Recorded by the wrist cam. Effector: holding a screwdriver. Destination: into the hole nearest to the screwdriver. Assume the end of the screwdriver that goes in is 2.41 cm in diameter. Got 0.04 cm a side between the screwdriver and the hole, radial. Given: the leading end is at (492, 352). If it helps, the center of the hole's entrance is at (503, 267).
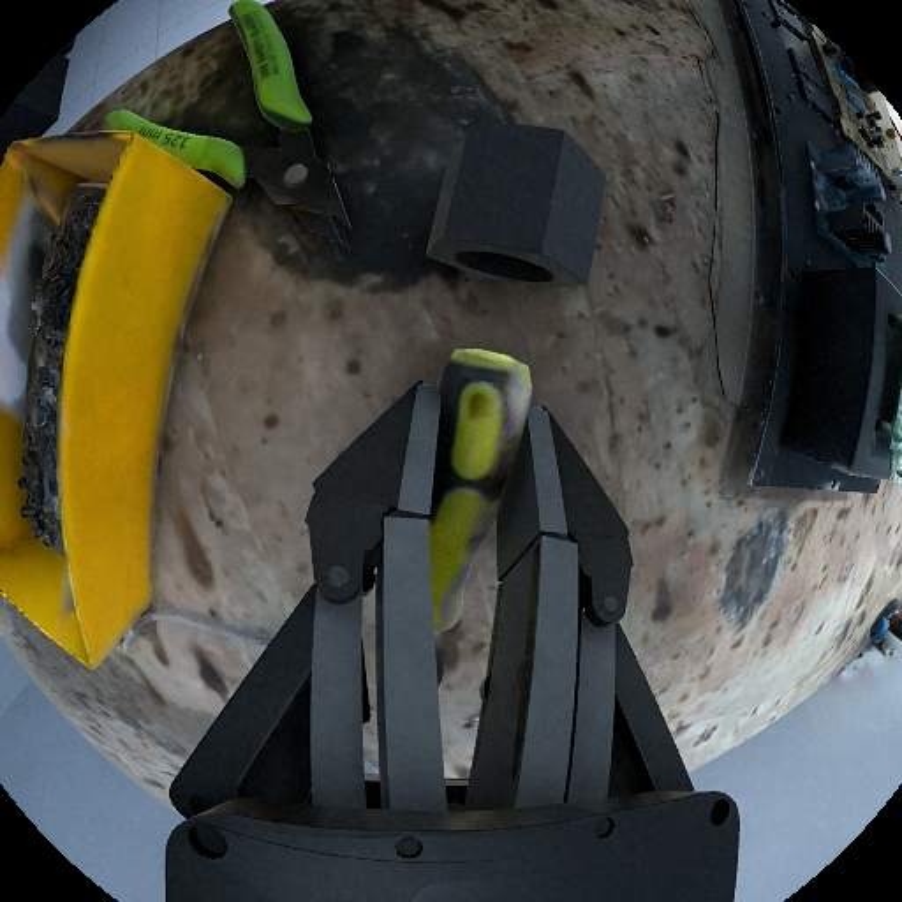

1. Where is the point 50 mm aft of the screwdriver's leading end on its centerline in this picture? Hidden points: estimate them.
(452, 528)
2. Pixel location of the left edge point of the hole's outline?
(452, 257)
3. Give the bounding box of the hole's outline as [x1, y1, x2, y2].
[452, 250, 554, 282]
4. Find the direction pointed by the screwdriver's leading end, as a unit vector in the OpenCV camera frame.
[0.20, -0.94, -0.29]
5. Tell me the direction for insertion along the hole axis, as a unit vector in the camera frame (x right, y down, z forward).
[0.20, -0.94, -0.27]
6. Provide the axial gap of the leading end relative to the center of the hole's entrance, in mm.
21.0 mm
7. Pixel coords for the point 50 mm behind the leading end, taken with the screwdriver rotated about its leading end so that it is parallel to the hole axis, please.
(452, 530)
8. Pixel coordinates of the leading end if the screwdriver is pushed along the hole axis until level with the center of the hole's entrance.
(510, 272)
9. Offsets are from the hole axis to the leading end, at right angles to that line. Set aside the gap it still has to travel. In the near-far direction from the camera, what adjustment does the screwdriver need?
Move it nearer the camera.
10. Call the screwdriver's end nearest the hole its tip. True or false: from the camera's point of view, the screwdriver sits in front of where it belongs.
False
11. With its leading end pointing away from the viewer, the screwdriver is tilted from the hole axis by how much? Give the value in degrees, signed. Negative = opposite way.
-1
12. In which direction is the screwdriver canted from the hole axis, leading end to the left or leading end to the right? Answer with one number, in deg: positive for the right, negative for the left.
0
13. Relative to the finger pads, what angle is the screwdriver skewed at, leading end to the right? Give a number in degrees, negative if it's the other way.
-1
